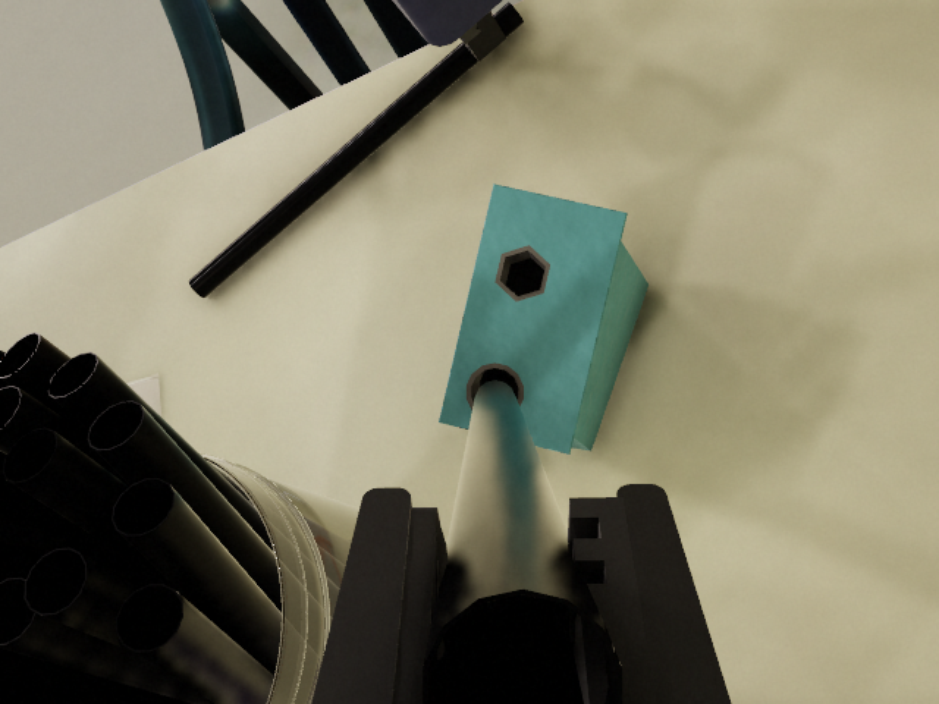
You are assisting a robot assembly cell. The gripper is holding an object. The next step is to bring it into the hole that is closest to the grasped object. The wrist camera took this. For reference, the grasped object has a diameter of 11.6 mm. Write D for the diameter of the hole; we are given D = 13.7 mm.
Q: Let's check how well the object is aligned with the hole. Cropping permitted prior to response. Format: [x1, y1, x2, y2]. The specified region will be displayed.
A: [410, 340, 560, 490]
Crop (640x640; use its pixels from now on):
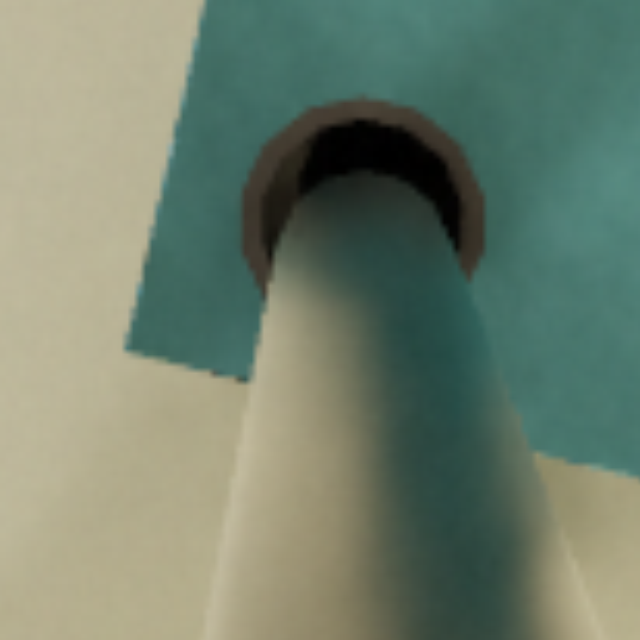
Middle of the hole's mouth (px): (362, 222)
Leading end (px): (364, 259)
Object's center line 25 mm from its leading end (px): (367, 294)
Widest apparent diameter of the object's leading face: 176 px
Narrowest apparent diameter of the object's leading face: 171 px
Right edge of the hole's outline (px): (464, 223)
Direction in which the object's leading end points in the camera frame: [0.02, -0.03, 1.00]
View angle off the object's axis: 5 degrees
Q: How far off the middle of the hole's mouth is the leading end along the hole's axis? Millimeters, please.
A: Unclear from nearly end-on: probably 0 to 13 mm. A look from the side would settle it.
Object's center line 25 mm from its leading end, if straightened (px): (334, 293)
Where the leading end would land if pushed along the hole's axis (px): (367, 255)
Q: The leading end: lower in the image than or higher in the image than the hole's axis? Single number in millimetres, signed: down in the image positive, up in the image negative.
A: +2.1
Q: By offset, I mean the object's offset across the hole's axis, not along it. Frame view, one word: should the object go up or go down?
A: up
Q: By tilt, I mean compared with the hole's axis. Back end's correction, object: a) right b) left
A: b
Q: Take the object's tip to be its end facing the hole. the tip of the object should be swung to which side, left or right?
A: right
